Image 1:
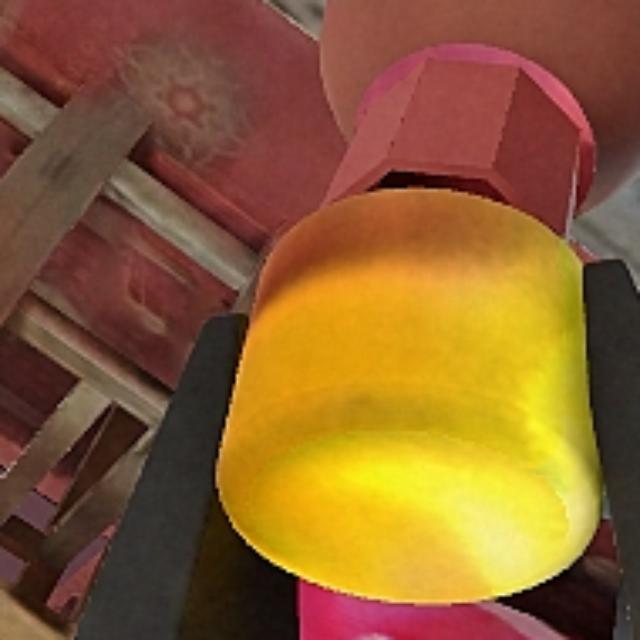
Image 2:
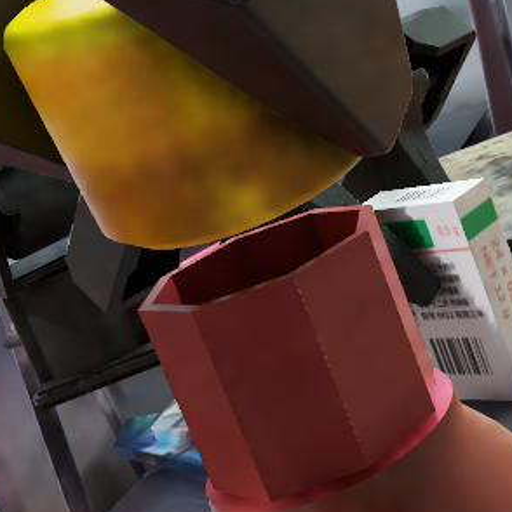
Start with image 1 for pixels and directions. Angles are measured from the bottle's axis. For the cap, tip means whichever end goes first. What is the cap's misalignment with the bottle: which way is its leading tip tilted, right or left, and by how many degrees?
Left, 9 degrees

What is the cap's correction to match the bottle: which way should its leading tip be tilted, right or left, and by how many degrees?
Right, 9 degrees

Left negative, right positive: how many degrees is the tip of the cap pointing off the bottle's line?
-9°

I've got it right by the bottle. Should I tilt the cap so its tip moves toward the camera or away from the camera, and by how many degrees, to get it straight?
Tip away from the camera, 6°

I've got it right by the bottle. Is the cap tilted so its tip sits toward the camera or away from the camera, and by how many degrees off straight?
Tip toward the camera, 6°

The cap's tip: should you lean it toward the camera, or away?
away

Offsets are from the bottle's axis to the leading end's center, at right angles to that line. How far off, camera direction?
2.6 mm too close to the camera.

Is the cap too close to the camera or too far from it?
Too close

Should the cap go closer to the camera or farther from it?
Farther
